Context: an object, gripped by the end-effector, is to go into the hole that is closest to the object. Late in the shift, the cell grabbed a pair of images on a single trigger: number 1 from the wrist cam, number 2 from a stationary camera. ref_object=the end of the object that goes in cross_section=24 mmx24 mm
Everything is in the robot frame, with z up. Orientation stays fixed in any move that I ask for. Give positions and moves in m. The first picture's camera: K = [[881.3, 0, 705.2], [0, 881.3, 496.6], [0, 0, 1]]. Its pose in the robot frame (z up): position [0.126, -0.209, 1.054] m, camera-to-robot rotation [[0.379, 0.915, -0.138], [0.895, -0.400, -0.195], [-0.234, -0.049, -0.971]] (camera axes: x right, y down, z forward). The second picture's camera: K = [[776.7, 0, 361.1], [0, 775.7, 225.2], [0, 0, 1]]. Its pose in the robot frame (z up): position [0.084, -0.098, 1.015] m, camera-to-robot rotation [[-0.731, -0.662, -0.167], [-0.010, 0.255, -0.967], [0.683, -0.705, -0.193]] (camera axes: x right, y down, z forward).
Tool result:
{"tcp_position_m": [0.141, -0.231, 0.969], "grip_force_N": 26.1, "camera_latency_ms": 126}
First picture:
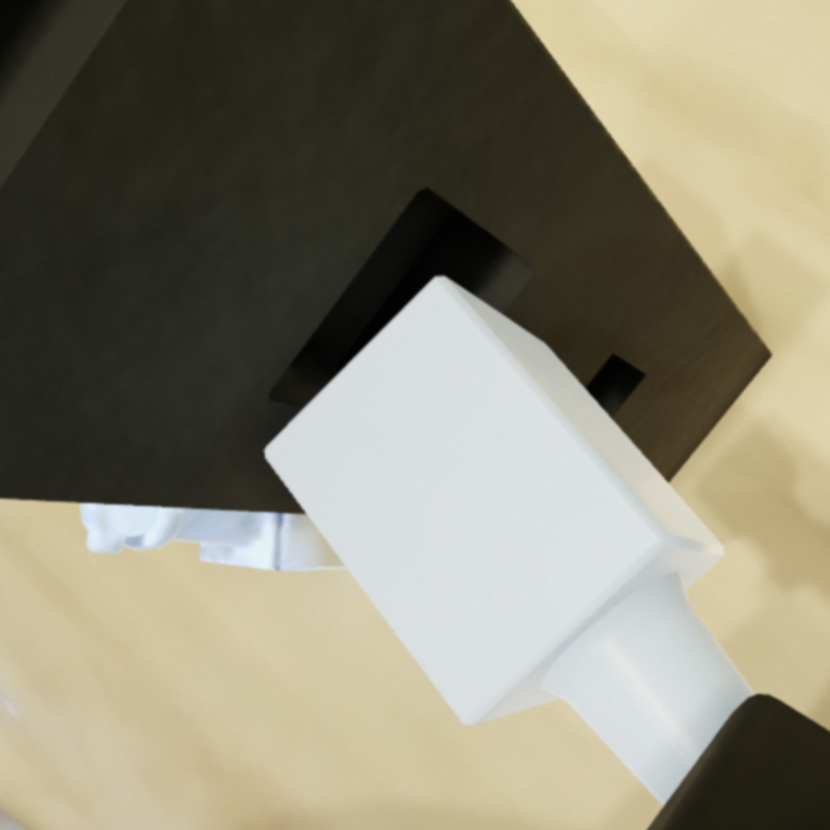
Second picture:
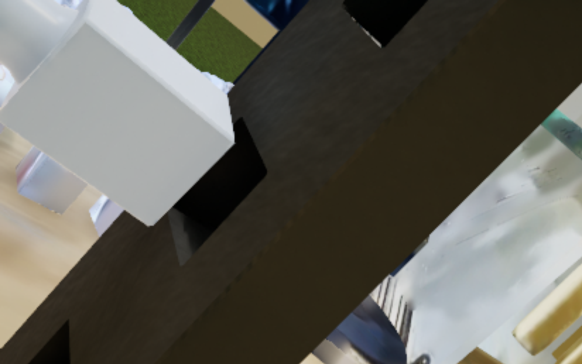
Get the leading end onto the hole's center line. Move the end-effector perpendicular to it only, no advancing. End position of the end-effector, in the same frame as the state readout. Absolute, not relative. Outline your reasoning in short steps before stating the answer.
Now at [0.141, -0.231, 0.969]
Move by [-0.002, 0.004, -0.001]
x: 0.141 - 0.002 = 0.139
y: -0.231 + 0.004 = -0.227
z: 0.969 - 0.001 = 0.968
=> [0.139, -0.227, 0.968]
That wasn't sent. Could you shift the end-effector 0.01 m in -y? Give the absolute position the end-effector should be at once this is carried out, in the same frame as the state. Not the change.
[0.141, -0.241, 0.969]
